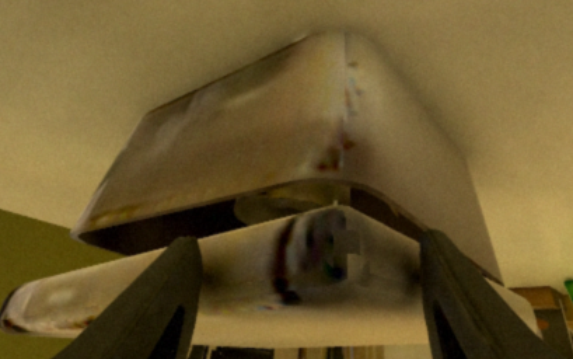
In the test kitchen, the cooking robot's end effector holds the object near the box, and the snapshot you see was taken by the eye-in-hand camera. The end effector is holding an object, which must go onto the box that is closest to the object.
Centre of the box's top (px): (289, 264)
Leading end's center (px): (286, 288)
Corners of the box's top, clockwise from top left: (55, 235), (348, 168), (515, 292), (270, 296)
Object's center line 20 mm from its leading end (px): (284, 335)
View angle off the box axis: 78°
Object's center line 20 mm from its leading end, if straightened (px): (280, 335)
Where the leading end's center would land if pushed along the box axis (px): (289, 262)
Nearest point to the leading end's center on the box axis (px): (286, 289)

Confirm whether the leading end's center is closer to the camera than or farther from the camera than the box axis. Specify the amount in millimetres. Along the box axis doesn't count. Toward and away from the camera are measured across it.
Can't tell exactly from this view: somewhere between 10.0 mm closer and 5.0 mm farther. I'd look again from closer, or from another side.

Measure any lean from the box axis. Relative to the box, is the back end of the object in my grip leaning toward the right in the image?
Yes
